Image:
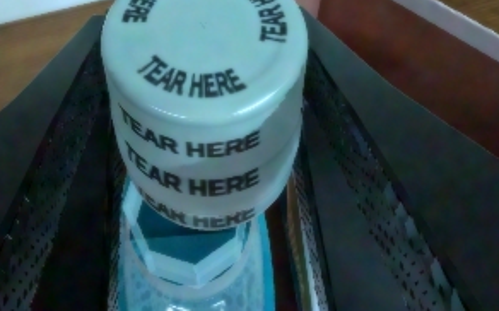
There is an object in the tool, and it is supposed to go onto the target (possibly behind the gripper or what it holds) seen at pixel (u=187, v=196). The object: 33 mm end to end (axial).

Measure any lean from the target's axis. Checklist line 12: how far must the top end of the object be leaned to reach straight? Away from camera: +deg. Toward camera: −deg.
-4°
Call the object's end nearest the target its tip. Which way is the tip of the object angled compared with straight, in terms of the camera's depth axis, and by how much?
Toward the camera, 4°
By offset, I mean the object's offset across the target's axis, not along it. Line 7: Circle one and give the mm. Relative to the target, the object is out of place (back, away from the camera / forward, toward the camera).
Back, away from the camera, 3.3 mm
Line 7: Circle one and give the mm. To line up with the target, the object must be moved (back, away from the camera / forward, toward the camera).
Forward, toward the camera, 3.3 mm
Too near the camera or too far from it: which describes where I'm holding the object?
Too far from it.
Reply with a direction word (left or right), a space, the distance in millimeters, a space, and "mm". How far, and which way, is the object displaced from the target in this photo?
right 5.0 mm
